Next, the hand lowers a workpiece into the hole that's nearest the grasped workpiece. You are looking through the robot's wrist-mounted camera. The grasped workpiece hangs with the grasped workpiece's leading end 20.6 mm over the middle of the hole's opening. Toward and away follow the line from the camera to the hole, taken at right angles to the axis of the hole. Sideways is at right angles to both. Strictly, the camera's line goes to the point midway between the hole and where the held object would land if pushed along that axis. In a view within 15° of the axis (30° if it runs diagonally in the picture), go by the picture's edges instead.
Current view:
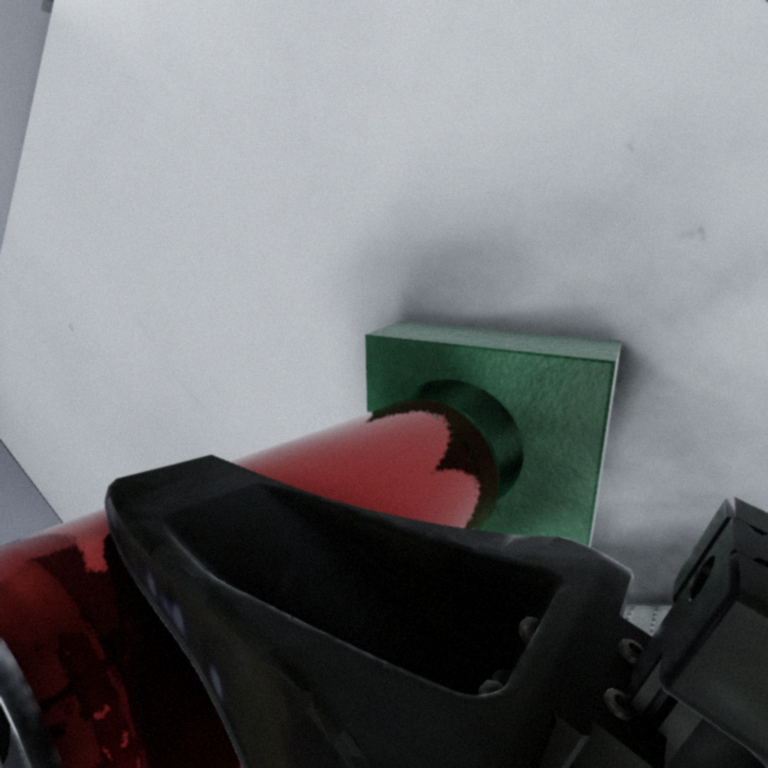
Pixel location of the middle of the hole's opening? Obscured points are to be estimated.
[453, 445]
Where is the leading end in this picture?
[435, 465]
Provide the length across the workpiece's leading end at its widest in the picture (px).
137 px
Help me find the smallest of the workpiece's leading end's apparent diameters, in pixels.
114 px
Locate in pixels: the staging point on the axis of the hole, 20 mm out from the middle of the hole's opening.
[435, 465]
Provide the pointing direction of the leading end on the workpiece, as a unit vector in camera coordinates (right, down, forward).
[0.53, -0.15, 0.84]
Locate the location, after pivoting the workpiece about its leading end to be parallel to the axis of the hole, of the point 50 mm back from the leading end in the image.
[373, 535]
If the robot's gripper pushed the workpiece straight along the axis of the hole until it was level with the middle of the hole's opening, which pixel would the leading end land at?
[453, 445]
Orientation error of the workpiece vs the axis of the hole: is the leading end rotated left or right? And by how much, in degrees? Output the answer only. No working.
Right, 7.4°
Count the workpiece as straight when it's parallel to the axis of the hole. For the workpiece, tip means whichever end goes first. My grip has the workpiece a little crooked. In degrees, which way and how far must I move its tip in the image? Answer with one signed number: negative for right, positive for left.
7.4°
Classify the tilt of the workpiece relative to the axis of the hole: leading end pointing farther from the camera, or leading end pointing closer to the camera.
Farther
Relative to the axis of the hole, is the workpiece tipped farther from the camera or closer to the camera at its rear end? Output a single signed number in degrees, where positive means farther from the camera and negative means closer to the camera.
-3.8
